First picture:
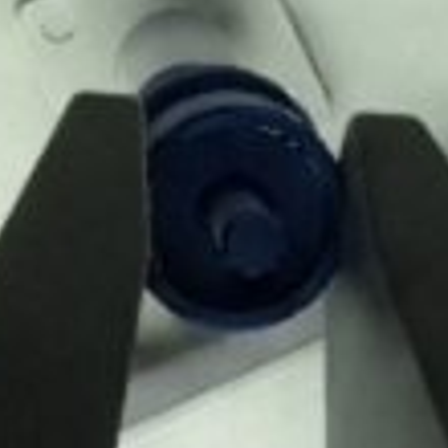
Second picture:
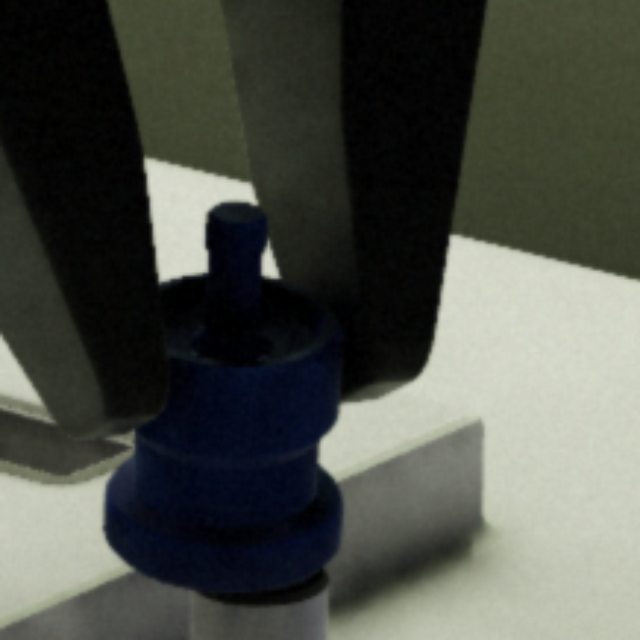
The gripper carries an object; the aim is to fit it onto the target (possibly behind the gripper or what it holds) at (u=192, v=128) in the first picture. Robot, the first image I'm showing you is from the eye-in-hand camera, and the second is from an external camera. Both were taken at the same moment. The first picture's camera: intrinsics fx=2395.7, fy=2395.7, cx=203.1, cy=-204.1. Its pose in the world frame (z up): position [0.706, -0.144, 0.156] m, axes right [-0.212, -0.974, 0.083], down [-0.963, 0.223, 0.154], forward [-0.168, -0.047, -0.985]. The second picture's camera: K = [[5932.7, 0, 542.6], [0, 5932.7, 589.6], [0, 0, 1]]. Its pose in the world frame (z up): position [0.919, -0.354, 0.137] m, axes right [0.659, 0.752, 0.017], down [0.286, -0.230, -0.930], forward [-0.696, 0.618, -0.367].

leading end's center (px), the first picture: (211, 175)
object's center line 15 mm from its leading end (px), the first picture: (239, 220)
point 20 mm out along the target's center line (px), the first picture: (220, 232)
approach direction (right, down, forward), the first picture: [-0.08, -0.15, 0.98]
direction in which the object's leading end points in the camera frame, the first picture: [-0.10, -0.01, 0.99]
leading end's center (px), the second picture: (222, 538)
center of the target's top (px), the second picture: (258, 572)
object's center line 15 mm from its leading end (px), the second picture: (232, 315)
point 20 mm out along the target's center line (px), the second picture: (258, 255)
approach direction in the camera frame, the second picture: [-0.02, 0.93, 0.37]
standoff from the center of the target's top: 1.4 mm
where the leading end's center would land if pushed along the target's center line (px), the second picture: (222, 560)
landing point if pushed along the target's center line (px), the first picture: (209, 168)
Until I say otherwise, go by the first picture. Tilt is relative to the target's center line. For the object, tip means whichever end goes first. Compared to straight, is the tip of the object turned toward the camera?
No
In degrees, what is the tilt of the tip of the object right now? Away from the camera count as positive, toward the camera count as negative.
+8°
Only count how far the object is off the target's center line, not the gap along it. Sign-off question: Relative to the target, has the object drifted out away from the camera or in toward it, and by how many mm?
Out away from the camera, 2.9 mm
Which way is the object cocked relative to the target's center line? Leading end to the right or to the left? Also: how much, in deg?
3° left
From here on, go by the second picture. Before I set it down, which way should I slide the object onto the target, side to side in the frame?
Right
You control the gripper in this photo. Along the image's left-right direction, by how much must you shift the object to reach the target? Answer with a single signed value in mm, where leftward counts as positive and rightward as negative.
-2.2 mm
